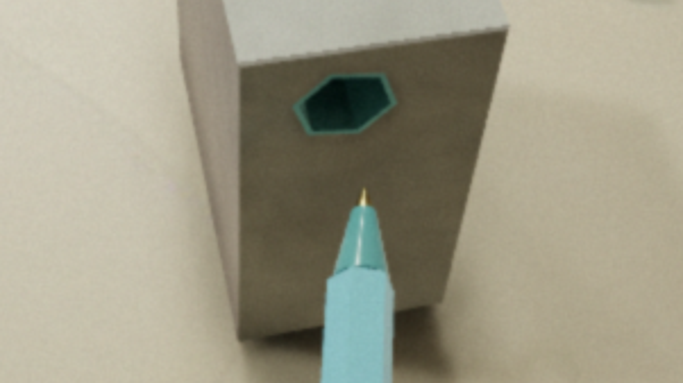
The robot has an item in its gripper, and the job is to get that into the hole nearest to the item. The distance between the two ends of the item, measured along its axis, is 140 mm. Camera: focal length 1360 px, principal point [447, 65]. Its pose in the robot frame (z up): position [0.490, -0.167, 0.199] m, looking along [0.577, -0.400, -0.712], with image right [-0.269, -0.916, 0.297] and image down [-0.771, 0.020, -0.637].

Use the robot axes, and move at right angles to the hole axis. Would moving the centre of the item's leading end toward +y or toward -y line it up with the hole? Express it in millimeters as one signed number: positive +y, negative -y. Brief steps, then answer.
Move to the right ≈ 0.6 mm, along [0.00, -0.92, 0.40]
Move further from the camera ≈ 5.0 mm, along [0.00, -0.40, -0.92]
y: 0.6 × -0.92 + 5.0 × -0.4 = -2.6 mm
Final answer: -2.6
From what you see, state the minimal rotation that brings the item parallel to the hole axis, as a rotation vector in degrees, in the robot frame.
[0, -1, 16]
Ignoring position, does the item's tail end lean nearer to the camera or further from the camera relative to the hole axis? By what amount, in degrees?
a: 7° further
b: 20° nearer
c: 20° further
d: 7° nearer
d
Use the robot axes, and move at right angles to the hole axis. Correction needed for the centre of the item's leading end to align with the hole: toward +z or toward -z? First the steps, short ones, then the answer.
Move to the right ≈ 0.6 mm, along [0.00, -0.92, 0.40]
Move further from the camera ≈ 5.0 mm, along [0.00, -0.40, -0.92]
z: 0.6 × 0.4 + 5.0 × -0.92 = -4.4 mm
Final answer: -z
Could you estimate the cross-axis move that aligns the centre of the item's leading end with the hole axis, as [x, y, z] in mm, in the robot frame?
[0.0, -2.6, -4.3]
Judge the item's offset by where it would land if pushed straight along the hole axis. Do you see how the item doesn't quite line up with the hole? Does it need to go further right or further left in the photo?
It needs to go further right.
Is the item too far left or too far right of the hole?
left
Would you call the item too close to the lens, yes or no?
Yes
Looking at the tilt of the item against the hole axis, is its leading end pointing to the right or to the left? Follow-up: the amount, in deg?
Right, 14°
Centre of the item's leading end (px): [364, 189]
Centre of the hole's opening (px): [345, 104]
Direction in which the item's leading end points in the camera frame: [-0.01, -0.74, 0.68]
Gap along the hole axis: 16.5 mm
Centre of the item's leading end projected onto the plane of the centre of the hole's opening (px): [334, 85]
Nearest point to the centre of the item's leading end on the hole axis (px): [375, 207]
